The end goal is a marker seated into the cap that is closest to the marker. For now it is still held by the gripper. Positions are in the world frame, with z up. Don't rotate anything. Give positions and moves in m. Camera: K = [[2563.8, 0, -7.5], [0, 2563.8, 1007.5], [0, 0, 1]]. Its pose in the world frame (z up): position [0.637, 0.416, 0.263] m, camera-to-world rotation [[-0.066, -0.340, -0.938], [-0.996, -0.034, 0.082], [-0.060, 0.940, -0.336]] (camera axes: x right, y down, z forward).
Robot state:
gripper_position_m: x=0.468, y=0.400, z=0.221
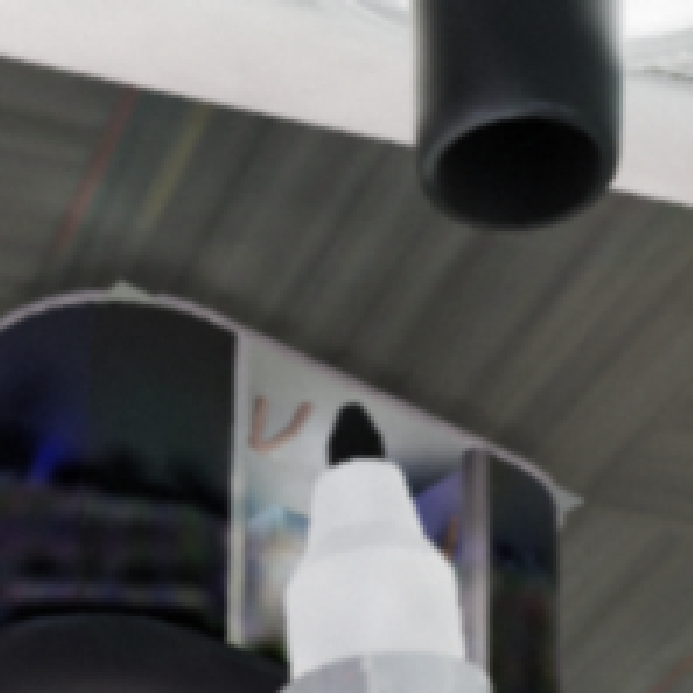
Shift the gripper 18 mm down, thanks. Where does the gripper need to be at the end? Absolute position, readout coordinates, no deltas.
x=0.468, y=0.400, z=0.203
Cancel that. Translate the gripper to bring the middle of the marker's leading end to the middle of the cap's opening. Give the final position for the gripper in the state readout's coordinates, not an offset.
x=0.462, y=0.387, z=0.195
